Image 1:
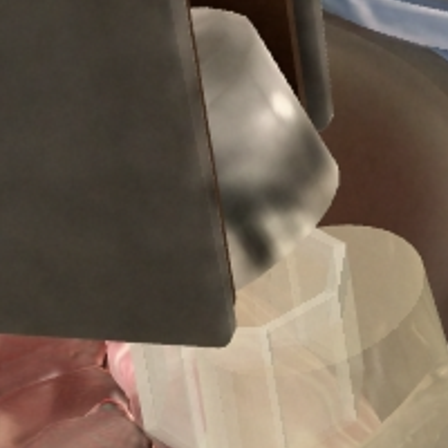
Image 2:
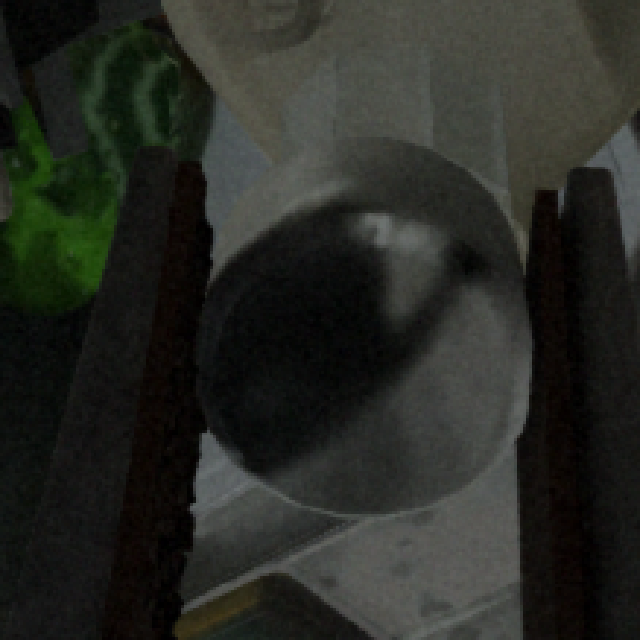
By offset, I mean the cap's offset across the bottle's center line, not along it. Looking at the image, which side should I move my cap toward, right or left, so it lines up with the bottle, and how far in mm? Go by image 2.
Right, 3 mm
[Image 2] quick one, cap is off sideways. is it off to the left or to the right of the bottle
to the left
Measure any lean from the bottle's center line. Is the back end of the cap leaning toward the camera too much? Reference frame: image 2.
Yes
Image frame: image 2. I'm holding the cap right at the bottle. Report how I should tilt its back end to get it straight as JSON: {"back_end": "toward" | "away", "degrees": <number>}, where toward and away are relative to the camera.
{"back_end": "away", "degrees": 22}
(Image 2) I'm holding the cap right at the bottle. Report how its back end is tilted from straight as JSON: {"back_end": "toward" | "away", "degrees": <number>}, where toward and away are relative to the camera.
{"back_end": "toward", "degrees": 22}
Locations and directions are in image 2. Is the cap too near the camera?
Yes
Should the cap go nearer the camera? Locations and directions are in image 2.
No
